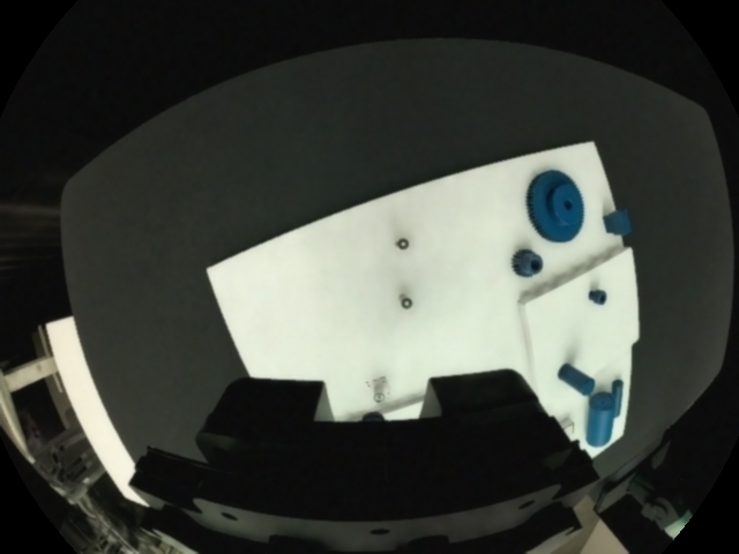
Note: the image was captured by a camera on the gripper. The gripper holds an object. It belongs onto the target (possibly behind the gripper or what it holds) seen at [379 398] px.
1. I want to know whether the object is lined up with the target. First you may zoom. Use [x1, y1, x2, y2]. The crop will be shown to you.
[310, 330, 430, 450]
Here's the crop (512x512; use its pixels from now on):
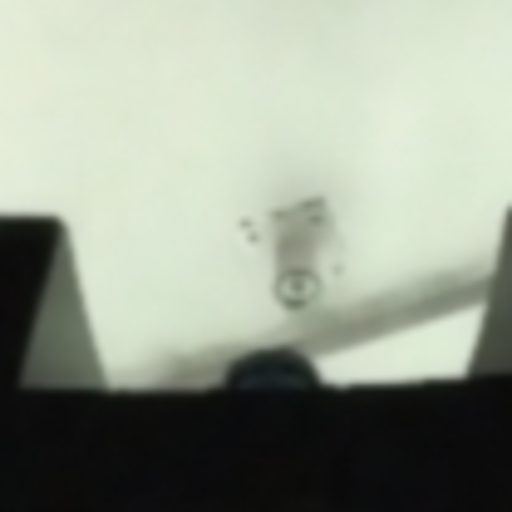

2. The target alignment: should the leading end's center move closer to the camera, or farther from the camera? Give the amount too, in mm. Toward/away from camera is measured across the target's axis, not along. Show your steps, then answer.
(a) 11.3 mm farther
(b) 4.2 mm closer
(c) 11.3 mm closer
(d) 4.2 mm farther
Leading end at (271, 386), target at (298, 291)
Gap along the axis ≈ 45.6 mm
Pushed straight on, it lands at (266, 238)
Its miss has a component of 54.7 px closer to the camera
Scale that way ≈ 4.83 px/mm
Offset = 54.7 / 4.83 = 11.3 mm
Final answer: a

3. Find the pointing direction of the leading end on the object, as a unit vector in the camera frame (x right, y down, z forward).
[-0.01, -0.14, 0.99]

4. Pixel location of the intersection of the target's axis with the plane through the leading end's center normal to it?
(311, 445)
